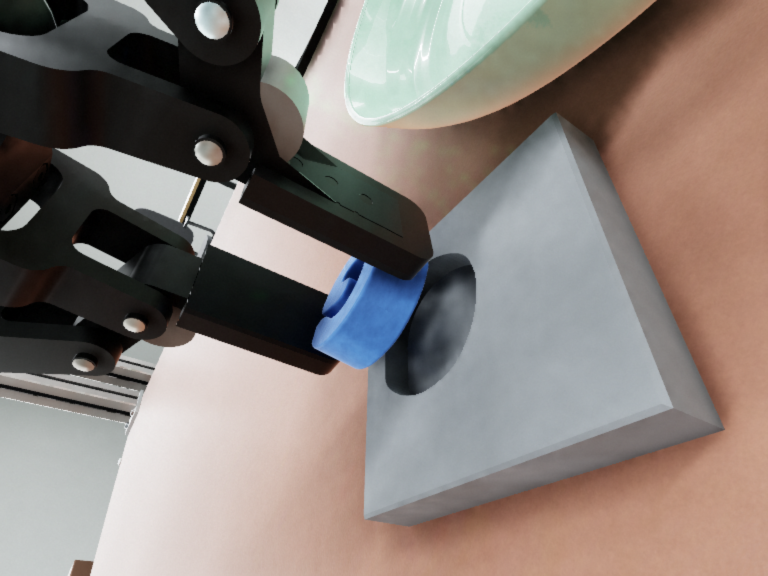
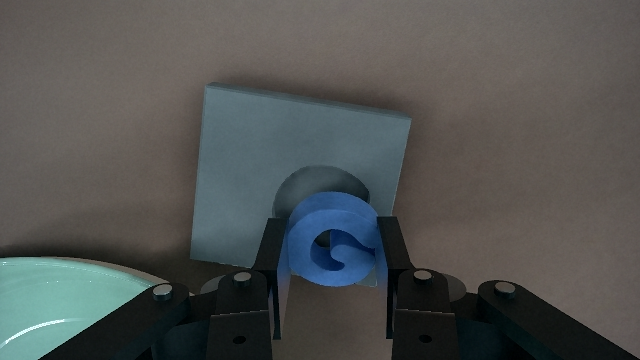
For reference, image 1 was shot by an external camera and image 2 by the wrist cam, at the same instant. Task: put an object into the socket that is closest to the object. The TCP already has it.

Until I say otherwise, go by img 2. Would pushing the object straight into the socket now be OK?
Not yet. Swing the object's rear end 12° to the near side, pivoting on its leading end. Shift the object 4.2 mm left and 4.2 mm to the near side. Then guide it straight in.
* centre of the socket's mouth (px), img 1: (424, 323)
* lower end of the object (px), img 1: (389, 310)
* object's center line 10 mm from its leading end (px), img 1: (353, 291)
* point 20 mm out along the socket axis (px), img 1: (351, 294)
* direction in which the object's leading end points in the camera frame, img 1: [0.84, 0.48, 0.27]
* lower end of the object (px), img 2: (332, 228)
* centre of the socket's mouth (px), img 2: (321, 209)
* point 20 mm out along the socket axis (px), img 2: (319, 230)
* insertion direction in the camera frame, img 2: [0.03, -0.28, 0.96]
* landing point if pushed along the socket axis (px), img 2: (332, 221)
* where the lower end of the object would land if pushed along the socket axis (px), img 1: (412, 320)
